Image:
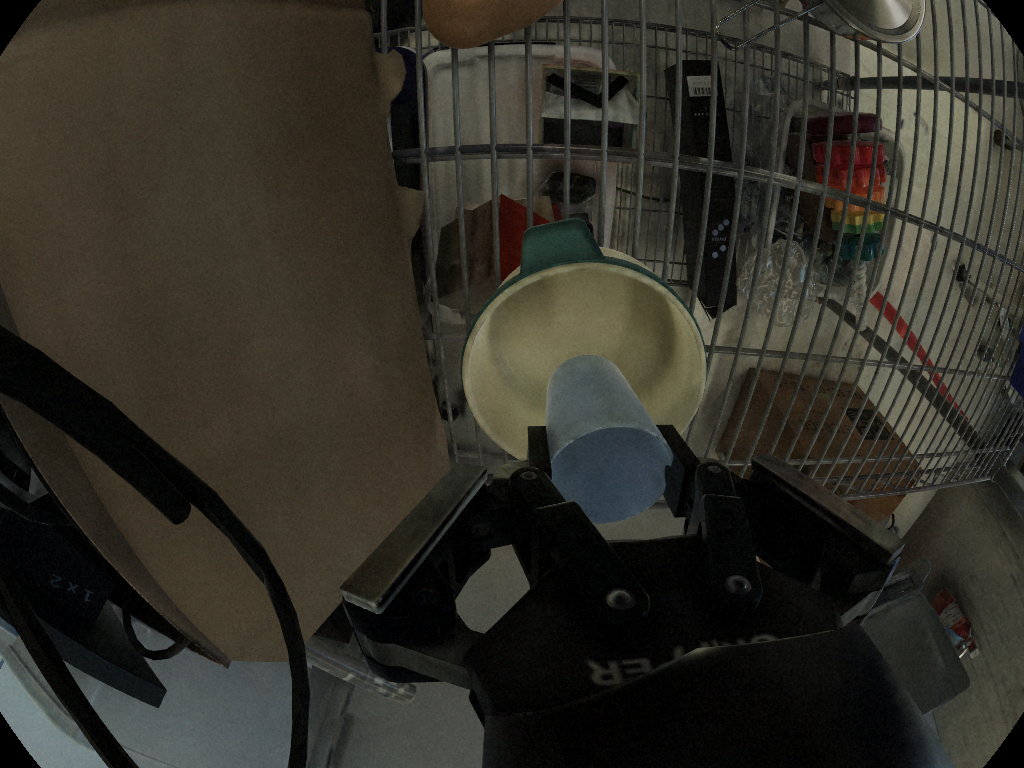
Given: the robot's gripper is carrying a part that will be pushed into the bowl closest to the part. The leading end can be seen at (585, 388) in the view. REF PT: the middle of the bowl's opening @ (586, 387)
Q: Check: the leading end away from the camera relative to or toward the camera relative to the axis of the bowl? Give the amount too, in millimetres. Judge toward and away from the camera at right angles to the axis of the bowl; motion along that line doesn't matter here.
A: 0.7 mm toward
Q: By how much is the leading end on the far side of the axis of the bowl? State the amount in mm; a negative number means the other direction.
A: -0.7
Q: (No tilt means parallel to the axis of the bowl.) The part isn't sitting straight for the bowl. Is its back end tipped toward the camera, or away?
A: Toward
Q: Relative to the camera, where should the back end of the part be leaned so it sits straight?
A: Away from the camera
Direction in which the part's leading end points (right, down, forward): [0.01, -0.49, 0.87]
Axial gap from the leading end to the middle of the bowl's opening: 2.1 mm
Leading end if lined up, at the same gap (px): (586, 389)
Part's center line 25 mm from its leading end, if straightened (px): (588, 419)
